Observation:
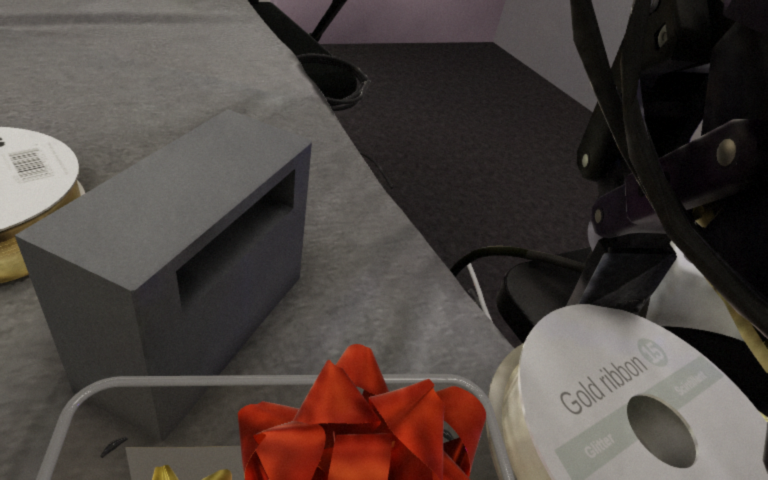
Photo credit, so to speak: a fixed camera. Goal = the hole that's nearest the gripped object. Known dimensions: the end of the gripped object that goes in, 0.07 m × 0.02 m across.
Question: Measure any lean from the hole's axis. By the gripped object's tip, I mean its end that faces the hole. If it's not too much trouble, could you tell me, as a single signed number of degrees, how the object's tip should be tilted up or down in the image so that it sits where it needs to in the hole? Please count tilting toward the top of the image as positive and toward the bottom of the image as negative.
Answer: -2°
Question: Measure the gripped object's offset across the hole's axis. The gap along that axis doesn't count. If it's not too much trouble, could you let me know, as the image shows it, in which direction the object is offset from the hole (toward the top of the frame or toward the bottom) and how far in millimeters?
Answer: Toward the bottom of the frame, 9.7 mm
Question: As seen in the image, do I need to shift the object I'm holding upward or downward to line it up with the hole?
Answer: upward
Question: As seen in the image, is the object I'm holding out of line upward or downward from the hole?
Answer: downward
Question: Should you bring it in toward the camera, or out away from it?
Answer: Out away from it
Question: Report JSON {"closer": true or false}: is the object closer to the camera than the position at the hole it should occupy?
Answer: {"closer": true}
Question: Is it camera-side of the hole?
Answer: Yes.
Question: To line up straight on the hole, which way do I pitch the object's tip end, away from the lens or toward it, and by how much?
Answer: Away from the lens, 12°
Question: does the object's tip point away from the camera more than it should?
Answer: no
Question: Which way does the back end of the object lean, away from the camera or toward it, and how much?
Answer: Away from the camera, 12 degrees.
